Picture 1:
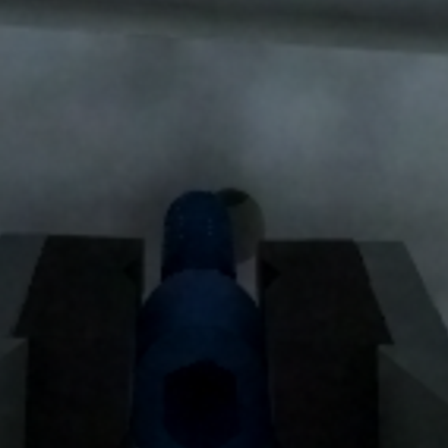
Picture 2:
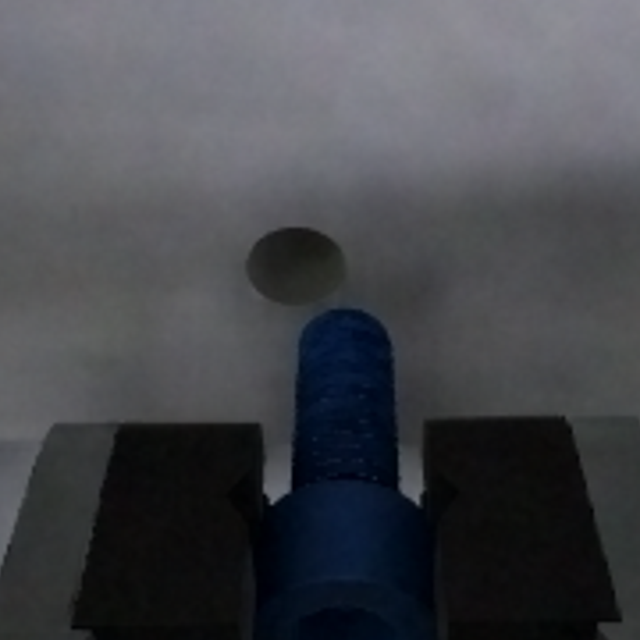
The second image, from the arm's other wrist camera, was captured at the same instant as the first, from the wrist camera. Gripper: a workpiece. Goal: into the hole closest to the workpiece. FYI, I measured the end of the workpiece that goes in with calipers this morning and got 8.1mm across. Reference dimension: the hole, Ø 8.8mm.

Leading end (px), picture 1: (197, 223)
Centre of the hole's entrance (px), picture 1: (230, 227)
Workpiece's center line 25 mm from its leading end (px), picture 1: (200, 382)
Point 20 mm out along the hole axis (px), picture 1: (238, 338)
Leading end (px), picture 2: (345, 344)
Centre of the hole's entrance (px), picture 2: (296, 268)
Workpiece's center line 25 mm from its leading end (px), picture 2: (345, 602)
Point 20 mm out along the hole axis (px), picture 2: (289, 435)
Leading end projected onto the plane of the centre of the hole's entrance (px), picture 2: (344, 298)
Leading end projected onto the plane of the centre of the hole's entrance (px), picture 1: (197, 196)
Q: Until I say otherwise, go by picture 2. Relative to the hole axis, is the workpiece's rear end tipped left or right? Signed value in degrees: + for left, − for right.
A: 1
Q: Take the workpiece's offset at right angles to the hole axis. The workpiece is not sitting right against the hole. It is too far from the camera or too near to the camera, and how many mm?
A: Too far from the camera, by 3.4 mm.
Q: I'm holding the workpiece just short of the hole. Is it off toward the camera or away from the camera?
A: It's off away from the camera.
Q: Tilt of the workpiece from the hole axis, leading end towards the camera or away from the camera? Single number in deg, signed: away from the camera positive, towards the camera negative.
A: -1
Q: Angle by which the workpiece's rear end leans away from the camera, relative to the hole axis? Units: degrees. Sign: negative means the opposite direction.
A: 1
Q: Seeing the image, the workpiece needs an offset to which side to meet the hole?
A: The left
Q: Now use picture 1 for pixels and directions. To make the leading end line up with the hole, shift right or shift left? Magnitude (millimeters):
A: Right, 4.2 mm
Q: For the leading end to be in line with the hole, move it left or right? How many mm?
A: Right, 4.2 mm
